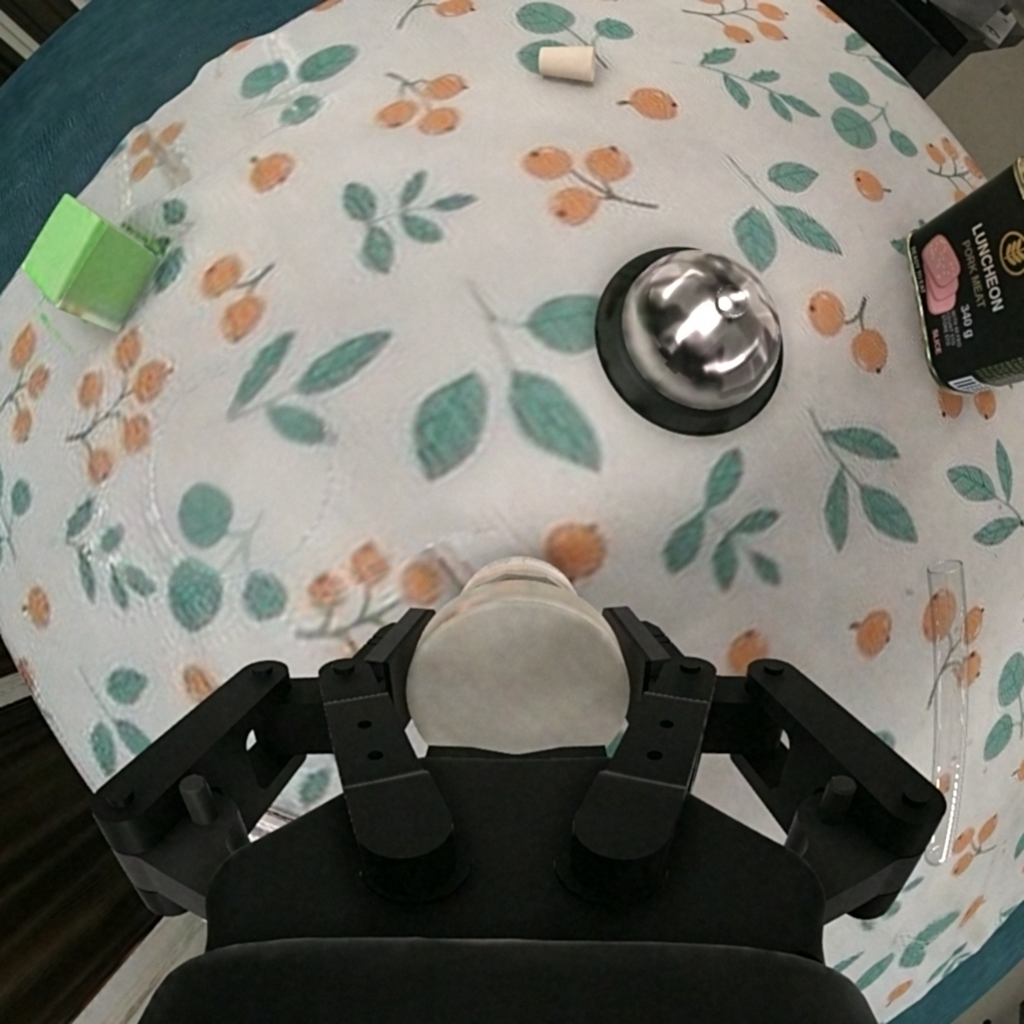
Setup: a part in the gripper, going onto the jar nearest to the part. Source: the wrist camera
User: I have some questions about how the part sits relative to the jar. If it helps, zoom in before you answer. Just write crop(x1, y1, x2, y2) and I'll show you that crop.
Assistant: crop(340, 480, 650, 790)
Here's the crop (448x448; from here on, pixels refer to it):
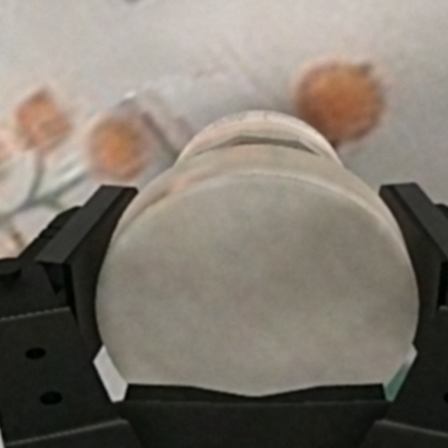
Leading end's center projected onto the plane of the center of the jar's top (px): (258, 244)
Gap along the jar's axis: 27.1 mm
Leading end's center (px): (257, 285)
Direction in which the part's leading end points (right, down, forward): [0.02, -0.21, 0.98]
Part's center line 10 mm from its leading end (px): (256, 314)

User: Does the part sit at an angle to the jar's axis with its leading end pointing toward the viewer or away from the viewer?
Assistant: Toward
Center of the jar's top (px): (257, 245)
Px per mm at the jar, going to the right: 4.6
